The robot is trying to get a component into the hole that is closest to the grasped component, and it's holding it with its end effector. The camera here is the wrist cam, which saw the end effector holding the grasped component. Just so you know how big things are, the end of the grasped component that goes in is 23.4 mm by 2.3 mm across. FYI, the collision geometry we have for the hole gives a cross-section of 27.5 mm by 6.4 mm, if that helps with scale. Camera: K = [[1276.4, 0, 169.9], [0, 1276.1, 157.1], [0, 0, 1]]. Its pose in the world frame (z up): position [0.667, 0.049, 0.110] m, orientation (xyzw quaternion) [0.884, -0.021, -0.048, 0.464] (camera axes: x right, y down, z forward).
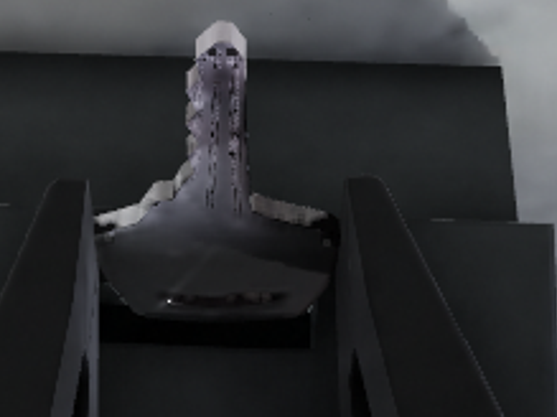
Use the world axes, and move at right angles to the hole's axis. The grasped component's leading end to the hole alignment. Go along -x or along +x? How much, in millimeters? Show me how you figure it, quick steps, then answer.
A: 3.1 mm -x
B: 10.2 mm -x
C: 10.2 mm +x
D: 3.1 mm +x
Move right ≈ -3.1 mm, along [1.00, -0.03, -0.05]
Move toward the bottom of the picture ≈ -0.1 mm, along [0.04, -0.29, 0.95]
x: -3.1 × 1.0 + -0.1 × 0.04 = -3.1 mm
Answer: A
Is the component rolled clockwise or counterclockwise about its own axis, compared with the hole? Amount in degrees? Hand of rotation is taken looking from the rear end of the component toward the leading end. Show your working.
Across its leading end, its midline runs from (138, 311) to (294, 314)
Matched to the hole, that would run from (138, 310) to (294, 316)
So it's rolled about 2° counterclockwise
Answer: counterclockwise, 2°
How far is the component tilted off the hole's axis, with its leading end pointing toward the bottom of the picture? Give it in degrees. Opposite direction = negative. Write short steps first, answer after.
Leading end at (216, 313)
30 mm back along its center line: (220, 151)
If it were straight, that would be at (210, 246)
The difference has a component of 98.9 px toward the top of the picture
At about 11.31 px/mm, that's 98.9 / 11.31 = 8.7 mm
Its rear end leans asin(8.7 / 30) = 17° that way, so its leading end points toward the bottom of the picture
Answer: 17
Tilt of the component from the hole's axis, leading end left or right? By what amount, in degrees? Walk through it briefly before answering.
Leading end at (216, 313)
30 mm back along its center line: (220, 151)
If it were straight, that would be at (210, 246)
The difference has a component of 10.1 px right
At about 11.76 px/mm, that's 10.1 / 11.76 = 0.9 mm
Its rear end leans asin(0.9 / 30) = 2° that way, so its leading end points left
Answer: left, 2°
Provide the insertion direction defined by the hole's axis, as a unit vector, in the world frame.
[-0.05, -0.95, -0.29]
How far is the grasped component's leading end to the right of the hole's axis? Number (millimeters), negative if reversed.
3.1
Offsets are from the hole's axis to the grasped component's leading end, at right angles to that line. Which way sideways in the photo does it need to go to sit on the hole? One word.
left
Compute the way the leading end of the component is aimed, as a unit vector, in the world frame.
[-0.06, -1.00, 0.00]
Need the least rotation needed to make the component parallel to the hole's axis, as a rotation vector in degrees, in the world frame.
[17, -1, 1]
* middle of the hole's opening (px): (187, 315)
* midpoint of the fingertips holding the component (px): (215, 211)
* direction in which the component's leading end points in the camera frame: [0.02, 0.57, 0.82]
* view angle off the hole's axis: 11°
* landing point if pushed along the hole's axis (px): (216, 316)
